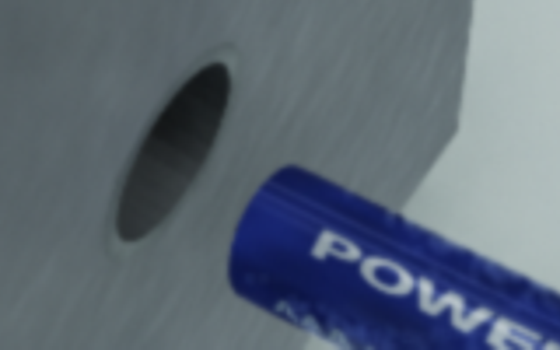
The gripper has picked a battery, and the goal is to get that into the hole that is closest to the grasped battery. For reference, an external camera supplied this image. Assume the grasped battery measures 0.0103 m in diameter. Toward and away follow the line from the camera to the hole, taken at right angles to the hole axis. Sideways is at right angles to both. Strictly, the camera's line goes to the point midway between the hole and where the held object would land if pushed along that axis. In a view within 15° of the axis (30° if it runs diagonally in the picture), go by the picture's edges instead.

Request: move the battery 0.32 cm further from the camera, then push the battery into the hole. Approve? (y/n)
No. That move goes the wrong way. Swing the battery's back end 4 degrees toward the bottom of the picture and 11 degrees further from the camera, pivoting on its leading end. Move the battery 0.32 cm nearer to the camera. Then slide it straight in.

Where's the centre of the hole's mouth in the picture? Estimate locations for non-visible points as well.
(174, 152)

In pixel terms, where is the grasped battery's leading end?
(260, 227)

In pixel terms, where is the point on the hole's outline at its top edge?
(224, 64)

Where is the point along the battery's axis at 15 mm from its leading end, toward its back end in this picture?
(441, 318)

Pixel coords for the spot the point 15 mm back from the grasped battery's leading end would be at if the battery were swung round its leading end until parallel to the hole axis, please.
(444, 337)

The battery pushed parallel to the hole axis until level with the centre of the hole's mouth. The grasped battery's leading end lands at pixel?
(176, 176)

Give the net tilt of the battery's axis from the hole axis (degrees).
11 degrees
